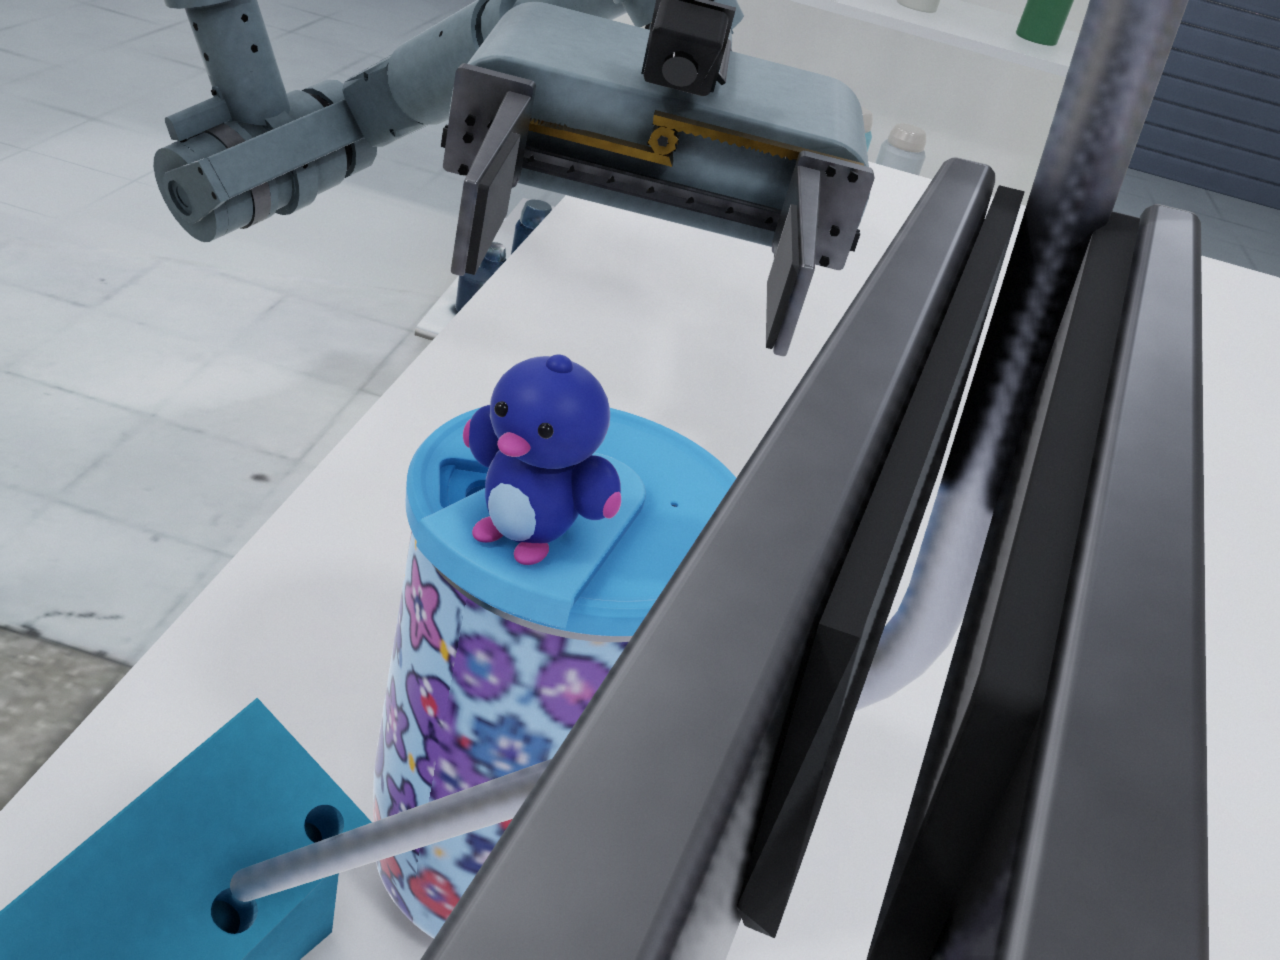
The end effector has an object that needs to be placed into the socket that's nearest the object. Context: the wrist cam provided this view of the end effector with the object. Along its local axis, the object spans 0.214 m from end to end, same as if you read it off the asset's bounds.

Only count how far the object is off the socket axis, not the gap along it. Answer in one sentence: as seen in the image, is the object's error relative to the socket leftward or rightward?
Its error is leftward.

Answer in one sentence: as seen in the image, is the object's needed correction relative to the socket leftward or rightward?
Its needed correction is rightward.

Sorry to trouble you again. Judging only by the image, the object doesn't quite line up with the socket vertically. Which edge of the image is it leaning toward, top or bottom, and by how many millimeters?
Top, 1.4 mm

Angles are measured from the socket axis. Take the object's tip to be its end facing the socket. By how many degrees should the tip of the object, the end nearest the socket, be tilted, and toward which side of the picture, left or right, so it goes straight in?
13° to the right

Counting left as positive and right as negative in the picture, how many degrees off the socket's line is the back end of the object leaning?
-13°

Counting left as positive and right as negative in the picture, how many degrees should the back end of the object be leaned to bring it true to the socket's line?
13°

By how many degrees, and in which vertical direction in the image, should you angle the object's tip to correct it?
3° up

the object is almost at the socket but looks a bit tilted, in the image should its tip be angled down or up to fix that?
its tip should be angled up.

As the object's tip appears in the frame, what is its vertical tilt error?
Tip tilted down
